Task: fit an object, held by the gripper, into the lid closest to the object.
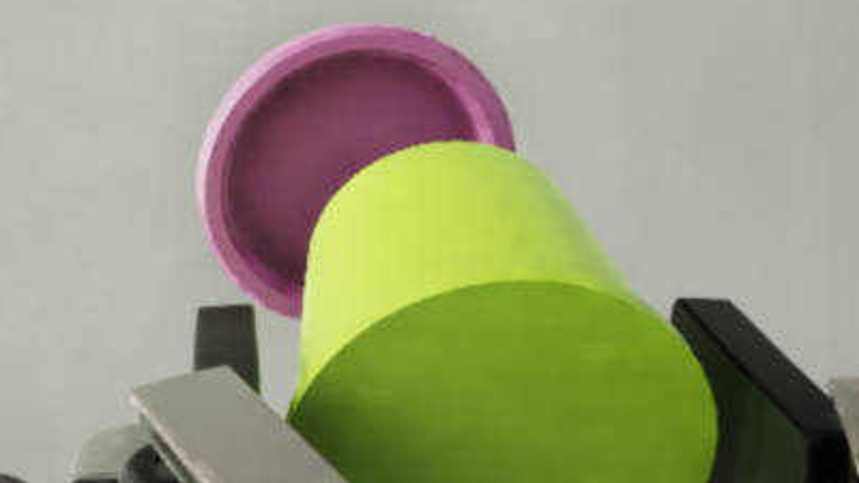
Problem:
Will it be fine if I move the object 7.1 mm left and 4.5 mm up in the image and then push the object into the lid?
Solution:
Not yet. Swing the object's back end 4 degrees right and 10 degrees up in the image, pivoting on its leading end. Then make that move, and slide it straight in.

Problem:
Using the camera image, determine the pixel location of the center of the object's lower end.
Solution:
(442, 253)

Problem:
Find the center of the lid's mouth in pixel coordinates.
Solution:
(359, 180)

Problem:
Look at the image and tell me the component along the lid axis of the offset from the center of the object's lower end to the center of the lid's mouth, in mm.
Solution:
24.1 mm

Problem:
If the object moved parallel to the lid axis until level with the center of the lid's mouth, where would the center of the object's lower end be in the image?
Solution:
(403, 206)

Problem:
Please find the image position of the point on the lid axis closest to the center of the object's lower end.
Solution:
(393, 224)

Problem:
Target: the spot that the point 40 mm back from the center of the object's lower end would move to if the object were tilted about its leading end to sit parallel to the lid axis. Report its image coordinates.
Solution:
(534, 364)
